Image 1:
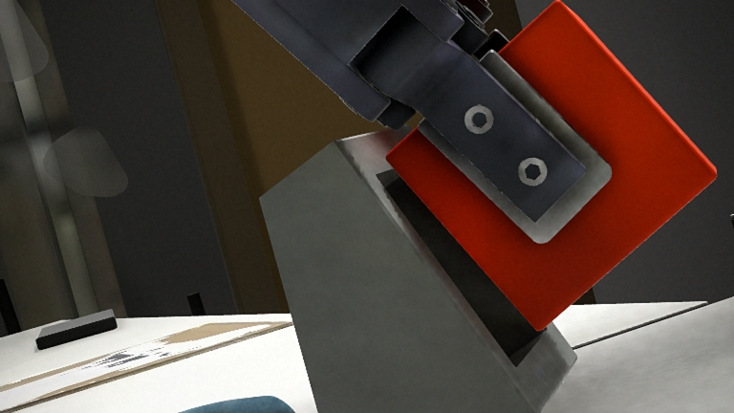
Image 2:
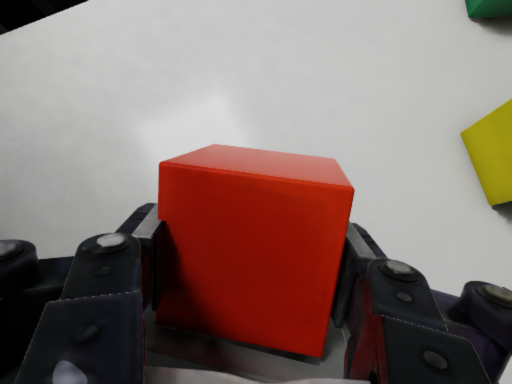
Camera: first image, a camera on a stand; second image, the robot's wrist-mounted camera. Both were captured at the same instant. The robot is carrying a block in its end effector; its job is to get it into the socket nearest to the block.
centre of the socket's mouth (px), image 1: [466, 256]
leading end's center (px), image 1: [475, 237]
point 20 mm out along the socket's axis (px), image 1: [537, 204]
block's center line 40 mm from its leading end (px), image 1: [610, 117]
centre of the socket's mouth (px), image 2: [247, 301]
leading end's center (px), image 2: [250, 294]
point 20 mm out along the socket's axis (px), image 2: [257, 251]
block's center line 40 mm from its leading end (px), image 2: [262, 187]
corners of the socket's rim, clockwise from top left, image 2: [202, 261], [311, 286], [320, 366], [152, 324]
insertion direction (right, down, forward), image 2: [-0.18, 0.97, 0.18]
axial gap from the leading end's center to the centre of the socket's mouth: 4.3 mm
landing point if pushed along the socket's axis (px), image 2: [248, 304]
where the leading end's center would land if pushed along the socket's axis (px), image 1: [460, 249]
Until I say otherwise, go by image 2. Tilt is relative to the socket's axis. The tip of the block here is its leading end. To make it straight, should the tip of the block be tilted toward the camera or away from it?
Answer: The tip should be tilted 5° toward the camera.
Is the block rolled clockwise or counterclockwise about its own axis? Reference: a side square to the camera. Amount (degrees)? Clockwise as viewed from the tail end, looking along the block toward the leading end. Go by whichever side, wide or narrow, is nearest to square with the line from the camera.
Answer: clockwise, 6°
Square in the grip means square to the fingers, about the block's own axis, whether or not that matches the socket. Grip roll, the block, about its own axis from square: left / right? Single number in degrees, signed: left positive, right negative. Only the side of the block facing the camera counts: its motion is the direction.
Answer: 10
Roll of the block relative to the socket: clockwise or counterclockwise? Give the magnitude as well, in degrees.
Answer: clockwise, 1°
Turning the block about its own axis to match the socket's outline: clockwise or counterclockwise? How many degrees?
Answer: counterclockwise, 1°
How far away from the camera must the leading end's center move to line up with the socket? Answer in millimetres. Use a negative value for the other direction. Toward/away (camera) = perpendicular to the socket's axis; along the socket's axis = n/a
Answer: 2.2
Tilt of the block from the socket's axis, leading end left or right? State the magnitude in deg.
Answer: right, 4°
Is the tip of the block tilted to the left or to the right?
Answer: The tip is tilted to the right.
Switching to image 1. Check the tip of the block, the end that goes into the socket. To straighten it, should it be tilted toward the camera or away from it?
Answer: Away from it
